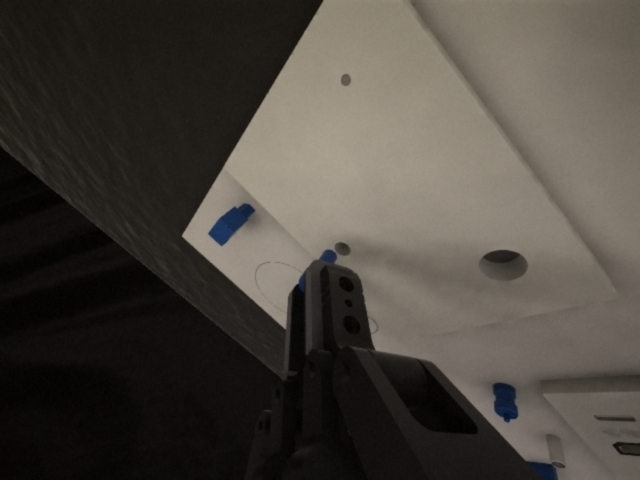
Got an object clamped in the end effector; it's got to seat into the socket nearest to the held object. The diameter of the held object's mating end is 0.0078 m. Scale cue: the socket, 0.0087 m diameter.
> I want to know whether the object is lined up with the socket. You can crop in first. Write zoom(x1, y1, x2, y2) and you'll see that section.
zoom(320, 210, 420, 310)
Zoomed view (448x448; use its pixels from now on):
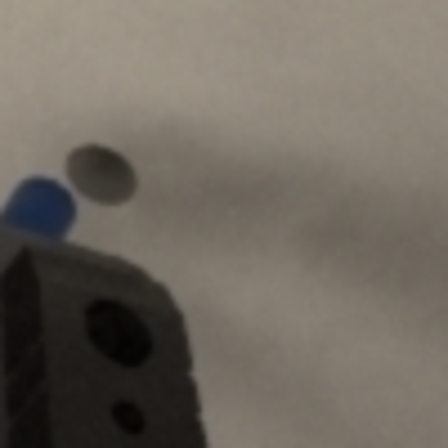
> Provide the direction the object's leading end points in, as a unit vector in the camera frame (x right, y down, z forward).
[0.33, -0.45, 0.83]
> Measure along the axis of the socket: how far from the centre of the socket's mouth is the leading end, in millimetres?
9.1 mm
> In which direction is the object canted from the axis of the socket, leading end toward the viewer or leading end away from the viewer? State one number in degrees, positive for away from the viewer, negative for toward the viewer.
10.8
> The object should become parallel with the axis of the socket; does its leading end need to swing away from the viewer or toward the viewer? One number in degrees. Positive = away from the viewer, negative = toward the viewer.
-10.8
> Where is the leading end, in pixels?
[45, 204]
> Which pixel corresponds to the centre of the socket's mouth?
[100, 176]
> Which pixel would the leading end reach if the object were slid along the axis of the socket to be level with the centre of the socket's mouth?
[73, 157]
